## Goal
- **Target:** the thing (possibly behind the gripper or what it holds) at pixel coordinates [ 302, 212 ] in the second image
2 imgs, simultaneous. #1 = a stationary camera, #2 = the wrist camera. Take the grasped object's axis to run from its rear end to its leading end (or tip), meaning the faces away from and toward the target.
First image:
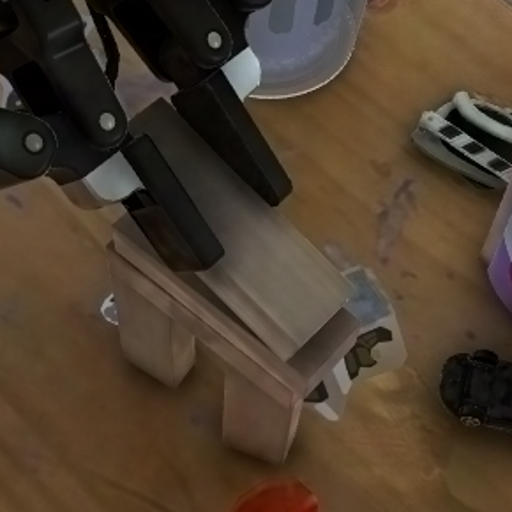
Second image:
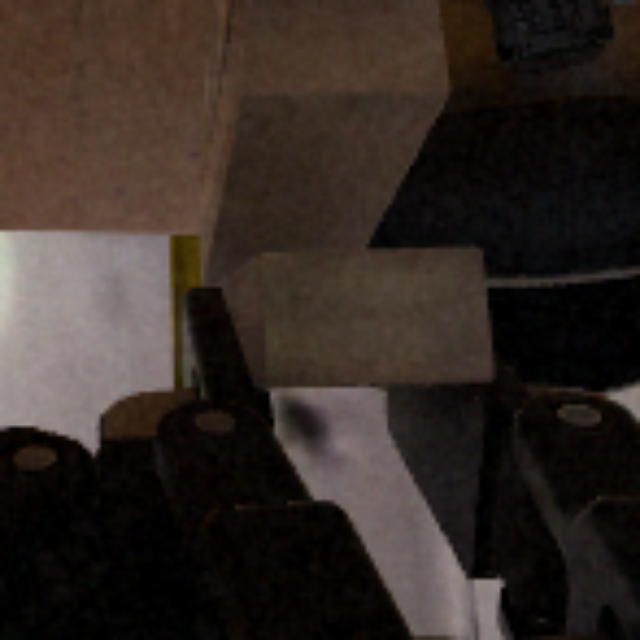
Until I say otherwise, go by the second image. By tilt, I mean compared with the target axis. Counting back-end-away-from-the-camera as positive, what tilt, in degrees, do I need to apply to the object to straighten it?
-14 degrees
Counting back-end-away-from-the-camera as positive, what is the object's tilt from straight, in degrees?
14 degrees
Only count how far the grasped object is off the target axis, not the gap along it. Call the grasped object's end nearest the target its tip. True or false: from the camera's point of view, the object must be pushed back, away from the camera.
True
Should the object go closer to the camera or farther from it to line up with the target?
Farther
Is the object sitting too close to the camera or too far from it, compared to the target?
Too close
